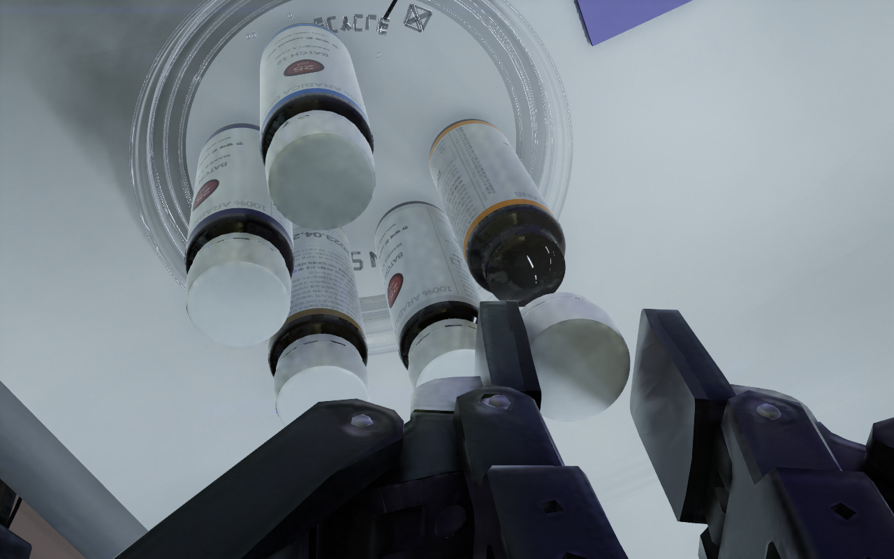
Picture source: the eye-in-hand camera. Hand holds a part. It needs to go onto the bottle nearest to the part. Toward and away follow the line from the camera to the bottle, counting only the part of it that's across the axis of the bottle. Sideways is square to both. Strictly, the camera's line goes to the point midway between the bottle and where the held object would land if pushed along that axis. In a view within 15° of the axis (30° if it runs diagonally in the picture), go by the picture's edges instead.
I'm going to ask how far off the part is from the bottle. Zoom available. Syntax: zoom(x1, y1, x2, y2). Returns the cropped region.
zoom(390, 120, 670, 400)
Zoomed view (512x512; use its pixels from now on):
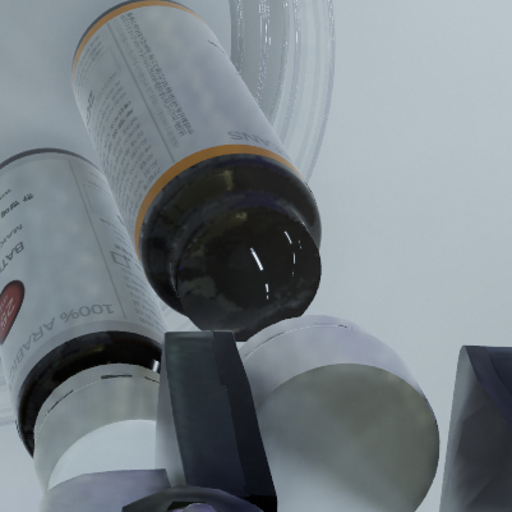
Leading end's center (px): (307, 404)
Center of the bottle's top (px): (250, 279)
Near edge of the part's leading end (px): (267, 325)
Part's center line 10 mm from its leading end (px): (329, 445)
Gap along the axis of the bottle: 32.4 mm
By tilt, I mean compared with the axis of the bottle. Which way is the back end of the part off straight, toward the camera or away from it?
Toward the camera, by 10°.
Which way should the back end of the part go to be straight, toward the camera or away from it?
Away from the camera, by 10°.
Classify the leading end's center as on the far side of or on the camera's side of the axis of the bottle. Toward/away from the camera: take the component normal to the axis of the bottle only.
Camera's side
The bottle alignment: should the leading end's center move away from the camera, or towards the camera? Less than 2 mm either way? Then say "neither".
Away
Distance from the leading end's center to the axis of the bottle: 3.9 mm
